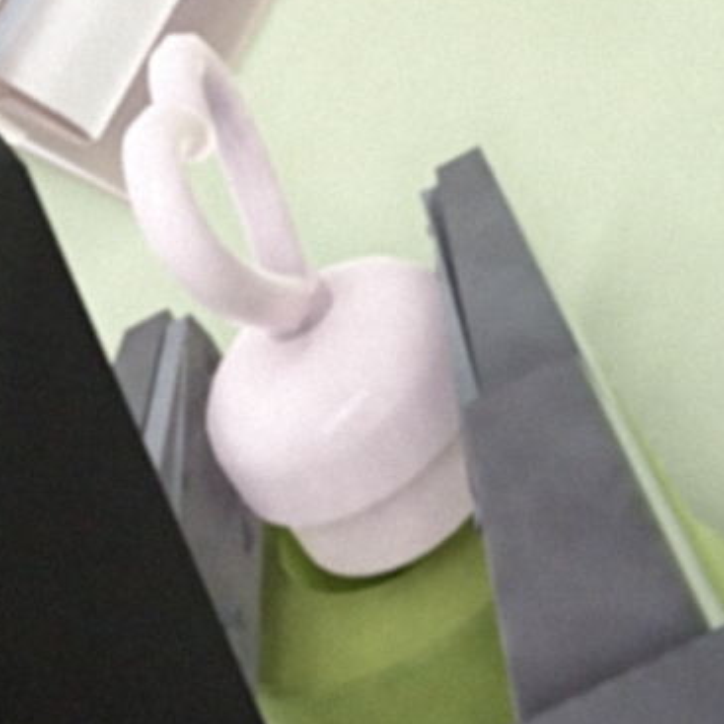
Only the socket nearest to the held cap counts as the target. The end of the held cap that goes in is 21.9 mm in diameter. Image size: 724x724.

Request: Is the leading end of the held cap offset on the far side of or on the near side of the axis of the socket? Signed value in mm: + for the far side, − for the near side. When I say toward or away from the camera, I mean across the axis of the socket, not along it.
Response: -4.5

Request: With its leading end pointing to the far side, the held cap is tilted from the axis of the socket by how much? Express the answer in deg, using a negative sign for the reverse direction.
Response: 3

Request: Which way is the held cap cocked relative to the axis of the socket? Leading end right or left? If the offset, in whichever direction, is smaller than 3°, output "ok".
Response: ok
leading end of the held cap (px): (401, 475)
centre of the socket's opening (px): (395, 476)
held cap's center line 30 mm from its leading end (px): (215, 179)
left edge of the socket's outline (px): (282, 564)
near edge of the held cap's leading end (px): (443, 540)
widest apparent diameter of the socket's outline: 281 px
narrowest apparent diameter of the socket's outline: 155 px
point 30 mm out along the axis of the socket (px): (212, 191)
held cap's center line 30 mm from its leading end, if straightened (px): (209, 176)
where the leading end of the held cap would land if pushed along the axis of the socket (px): (417, 499)
